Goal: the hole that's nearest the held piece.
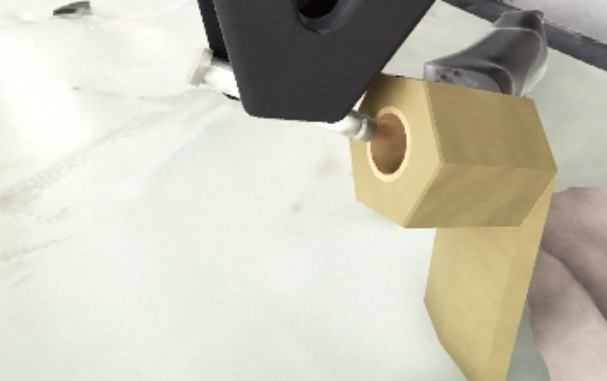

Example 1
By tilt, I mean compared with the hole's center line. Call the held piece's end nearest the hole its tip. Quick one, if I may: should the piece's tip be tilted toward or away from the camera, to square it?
Away
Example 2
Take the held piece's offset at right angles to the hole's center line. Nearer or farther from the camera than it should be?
farther
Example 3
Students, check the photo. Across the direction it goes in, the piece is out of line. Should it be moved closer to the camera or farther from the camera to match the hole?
Closer
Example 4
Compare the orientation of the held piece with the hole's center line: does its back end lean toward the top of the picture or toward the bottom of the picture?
Up
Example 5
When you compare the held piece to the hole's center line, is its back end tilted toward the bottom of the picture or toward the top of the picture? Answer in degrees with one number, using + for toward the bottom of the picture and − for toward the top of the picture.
-13
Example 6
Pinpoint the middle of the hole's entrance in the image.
(387, 143)
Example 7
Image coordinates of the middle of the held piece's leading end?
(371, 130)
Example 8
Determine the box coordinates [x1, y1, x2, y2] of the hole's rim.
[370, 112, 406, 174]
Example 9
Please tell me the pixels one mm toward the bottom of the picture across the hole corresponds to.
6.9
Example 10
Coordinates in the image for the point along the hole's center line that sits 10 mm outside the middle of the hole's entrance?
(331, 138)
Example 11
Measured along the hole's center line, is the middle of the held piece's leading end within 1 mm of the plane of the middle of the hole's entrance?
Yes
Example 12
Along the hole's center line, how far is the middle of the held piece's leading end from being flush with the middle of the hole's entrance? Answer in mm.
0.8 mm
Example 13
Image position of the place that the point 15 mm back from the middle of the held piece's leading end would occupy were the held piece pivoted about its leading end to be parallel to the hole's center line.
(285, 122)
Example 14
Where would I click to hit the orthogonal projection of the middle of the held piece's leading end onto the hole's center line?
(383, 142)
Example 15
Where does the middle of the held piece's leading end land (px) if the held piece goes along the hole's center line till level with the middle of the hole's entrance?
(375, 131)
